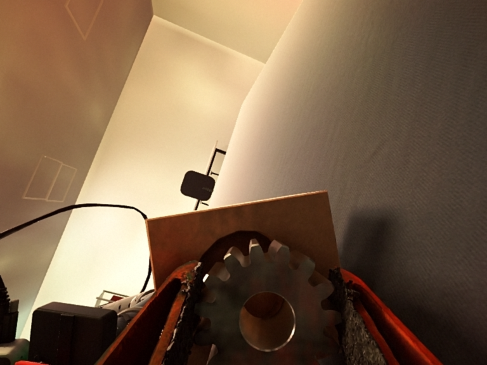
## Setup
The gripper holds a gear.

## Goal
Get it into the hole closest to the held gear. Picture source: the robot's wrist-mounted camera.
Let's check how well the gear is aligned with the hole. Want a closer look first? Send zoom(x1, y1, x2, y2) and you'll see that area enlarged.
zoom(170, 115, 420, 365)
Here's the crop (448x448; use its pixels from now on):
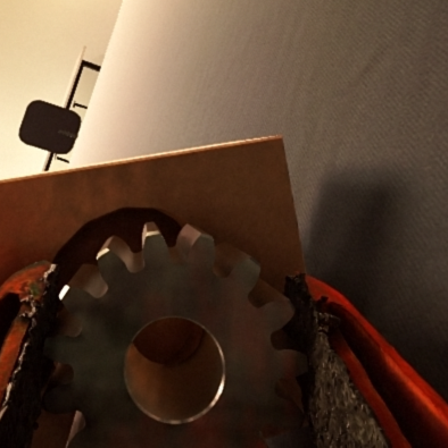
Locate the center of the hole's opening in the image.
(138, 304)
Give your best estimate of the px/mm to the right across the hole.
4.4
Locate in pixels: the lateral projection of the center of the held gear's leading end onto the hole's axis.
(147, 314)
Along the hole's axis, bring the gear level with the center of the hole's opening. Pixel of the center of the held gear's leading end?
(155, 314)
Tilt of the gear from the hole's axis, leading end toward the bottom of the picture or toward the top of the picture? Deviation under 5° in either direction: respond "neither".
neither
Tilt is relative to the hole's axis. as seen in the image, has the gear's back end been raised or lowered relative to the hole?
it's been raised.
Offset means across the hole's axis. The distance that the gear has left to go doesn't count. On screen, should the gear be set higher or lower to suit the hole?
higher
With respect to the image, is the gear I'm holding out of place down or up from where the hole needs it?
down
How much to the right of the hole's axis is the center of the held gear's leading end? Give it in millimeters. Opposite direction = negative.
+3.9
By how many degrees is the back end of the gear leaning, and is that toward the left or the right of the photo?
14°, toward the left.
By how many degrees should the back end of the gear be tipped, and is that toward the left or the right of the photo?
14°, toward the right.
